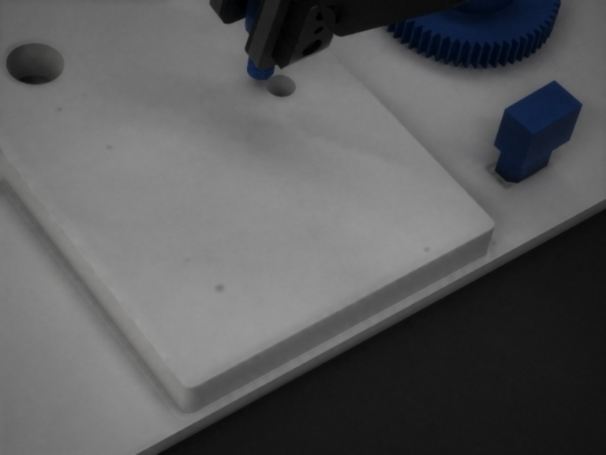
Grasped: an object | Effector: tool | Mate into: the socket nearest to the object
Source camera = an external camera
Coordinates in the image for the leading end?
(260, 69)
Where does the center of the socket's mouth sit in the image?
(280, 85)
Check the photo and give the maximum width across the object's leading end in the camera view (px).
27 px
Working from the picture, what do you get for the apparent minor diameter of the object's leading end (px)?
22 px
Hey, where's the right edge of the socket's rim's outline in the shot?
(295, 87)
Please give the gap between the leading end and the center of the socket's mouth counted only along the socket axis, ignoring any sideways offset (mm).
3.8 mm
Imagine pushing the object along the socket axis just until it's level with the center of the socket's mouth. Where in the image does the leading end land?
(259, 78)
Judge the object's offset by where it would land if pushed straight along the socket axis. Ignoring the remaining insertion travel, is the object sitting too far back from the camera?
Yes.
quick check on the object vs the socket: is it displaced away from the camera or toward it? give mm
away from the camera, 1.6 mm
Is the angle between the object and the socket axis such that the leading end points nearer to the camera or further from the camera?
Further
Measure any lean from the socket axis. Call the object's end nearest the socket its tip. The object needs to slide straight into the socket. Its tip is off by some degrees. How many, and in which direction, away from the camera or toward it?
7 degrees, away from the camera.
